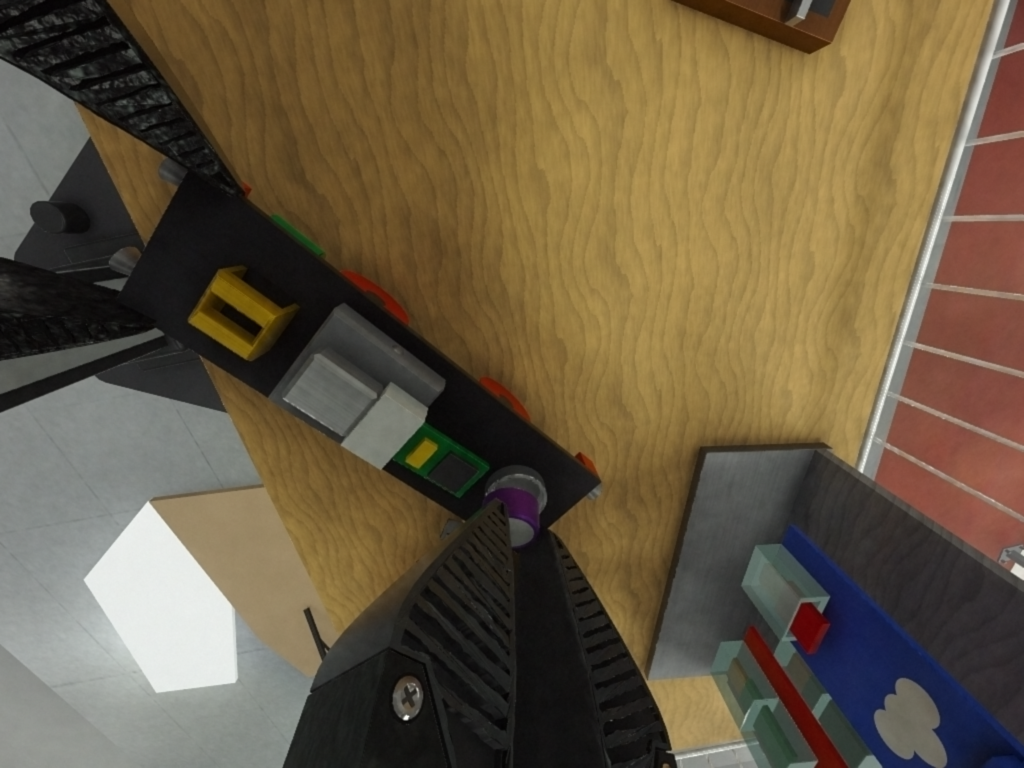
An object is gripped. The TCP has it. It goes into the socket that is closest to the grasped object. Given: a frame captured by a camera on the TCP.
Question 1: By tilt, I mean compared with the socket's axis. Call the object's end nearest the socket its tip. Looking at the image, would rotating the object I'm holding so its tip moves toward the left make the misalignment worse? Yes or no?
No
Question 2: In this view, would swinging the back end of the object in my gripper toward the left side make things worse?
Yes
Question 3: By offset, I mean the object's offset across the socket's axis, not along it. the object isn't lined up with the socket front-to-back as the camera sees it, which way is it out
forward, toward the camera
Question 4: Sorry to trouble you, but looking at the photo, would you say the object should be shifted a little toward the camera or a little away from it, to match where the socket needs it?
away
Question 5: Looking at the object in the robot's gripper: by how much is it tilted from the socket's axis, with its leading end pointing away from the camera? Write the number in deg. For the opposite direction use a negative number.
-11.3
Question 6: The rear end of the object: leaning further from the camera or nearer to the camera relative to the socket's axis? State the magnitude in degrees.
further, 11.3 degrees
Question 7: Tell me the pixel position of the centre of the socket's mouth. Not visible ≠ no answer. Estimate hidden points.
(516, 500)
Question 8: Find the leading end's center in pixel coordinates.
(510, 504)
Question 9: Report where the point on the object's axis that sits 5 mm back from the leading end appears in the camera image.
(510, 518)
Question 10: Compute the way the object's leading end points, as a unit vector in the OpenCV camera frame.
[0.04, -0.58, 0.81]
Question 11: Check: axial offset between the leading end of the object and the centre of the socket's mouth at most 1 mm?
no
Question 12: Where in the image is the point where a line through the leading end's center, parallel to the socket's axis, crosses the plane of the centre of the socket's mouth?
(507, 475)
